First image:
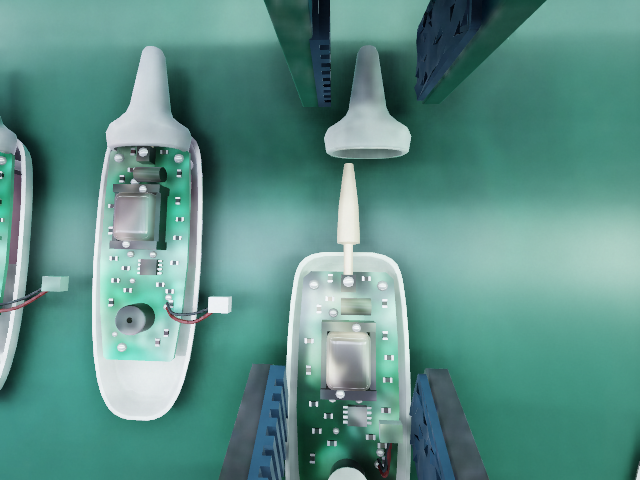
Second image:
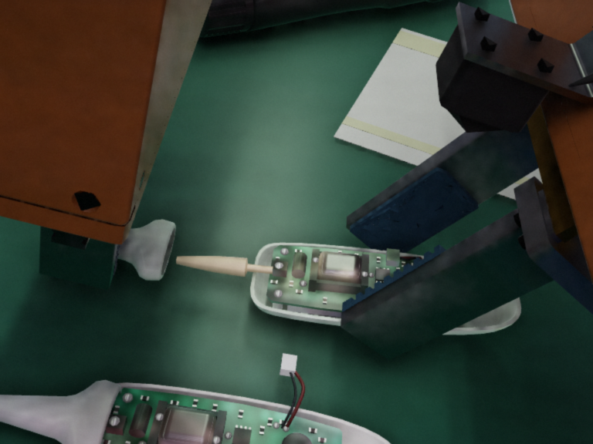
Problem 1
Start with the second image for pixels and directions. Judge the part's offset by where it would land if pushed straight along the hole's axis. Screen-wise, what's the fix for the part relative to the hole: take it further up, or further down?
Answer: Take it further up on the screen.
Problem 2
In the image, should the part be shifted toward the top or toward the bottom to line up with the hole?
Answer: Toward the top
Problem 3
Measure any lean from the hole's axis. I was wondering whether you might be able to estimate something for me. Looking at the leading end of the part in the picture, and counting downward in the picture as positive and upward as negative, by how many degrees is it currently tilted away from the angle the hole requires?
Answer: +3°
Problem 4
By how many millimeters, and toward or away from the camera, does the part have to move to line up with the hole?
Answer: 6 mm away from the camera.
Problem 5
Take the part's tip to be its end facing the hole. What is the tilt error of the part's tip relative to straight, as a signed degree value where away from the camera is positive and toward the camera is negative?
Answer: +3°
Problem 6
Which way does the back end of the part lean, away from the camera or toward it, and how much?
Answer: Toward the camera, 3 degrees.
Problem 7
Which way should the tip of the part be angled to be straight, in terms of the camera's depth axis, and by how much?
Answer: Toward the camera, 3°
